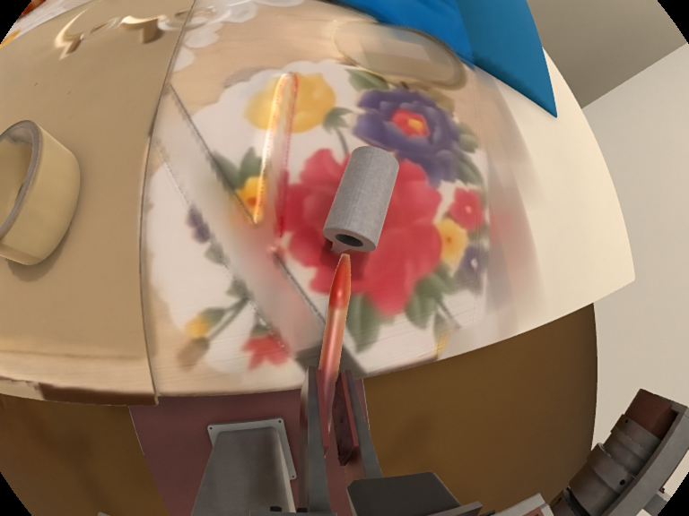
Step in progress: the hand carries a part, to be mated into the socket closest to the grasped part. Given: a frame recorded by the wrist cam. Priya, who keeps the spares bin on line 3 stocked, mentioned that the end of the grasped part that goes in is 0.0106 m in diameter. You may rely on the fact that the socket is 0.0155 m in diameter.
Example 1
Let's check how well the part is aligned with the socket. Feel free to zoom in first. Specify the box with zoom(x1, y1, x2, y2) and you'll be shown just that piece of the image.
zoom(280, 210, 390, 320)
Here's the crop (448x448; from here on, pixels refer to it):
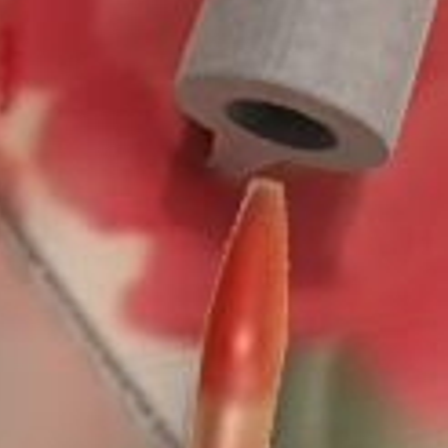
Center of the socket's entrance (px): (280, 125)
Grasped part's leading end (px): (267, 184)
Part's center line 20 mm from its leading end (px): (245, 334)
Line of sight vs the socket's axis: 72°
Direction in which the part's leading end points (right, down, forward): [0.14, -0.96, 0.23]
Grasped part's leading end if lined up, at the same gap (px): (265, 173)
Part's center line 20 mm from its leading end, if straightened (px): (220, 328)
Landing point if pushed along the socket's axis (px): (282, 137)

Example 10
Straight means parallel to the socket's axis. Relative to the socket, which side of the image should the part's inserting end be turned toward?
Right

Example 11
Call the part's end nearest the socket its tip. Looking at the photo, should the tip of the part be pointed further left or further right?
It should be pointed further right.
